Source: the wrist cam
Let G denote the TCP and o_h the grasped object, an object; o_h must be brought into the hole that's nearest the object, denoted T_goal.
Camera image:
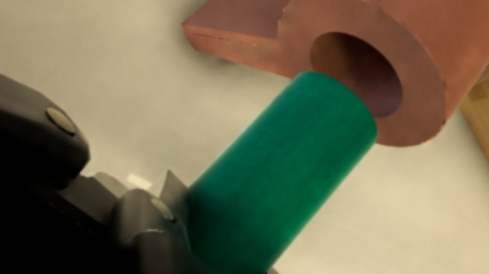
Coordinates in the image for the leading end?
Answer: (335, 109)

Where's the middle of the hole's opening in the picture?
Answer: (353, 77)

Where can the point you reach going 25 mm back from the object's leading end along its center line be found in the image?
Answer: (277, 173)

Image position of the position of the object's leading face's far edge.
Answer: (321, 125)

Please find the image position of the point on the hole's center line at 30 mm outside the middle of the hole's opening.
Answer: (293, 145)

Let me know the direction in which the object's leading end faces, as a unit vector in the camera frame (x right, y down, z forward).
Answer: [0.65, -0.68, 0.33]

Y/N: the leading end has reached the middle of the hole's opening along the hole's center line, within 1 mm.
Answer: no

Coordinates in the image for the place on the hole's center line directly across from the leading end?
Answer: (325, 109)

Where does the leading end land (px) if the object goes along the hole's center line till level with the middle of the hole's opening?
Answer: (364, 75)

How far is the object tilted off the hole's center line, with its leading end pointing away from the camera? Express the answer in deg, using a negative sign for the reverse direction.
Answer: -4

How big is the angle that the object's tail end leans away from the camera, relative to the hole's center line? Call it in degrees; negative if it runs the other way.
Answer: 4

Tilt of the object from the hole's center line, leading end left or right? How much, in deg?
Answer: 1° right

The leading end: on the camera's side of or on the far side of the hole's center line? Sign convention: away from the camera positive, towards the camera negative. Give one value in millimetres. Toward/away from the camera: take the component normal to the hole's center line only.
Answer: -4
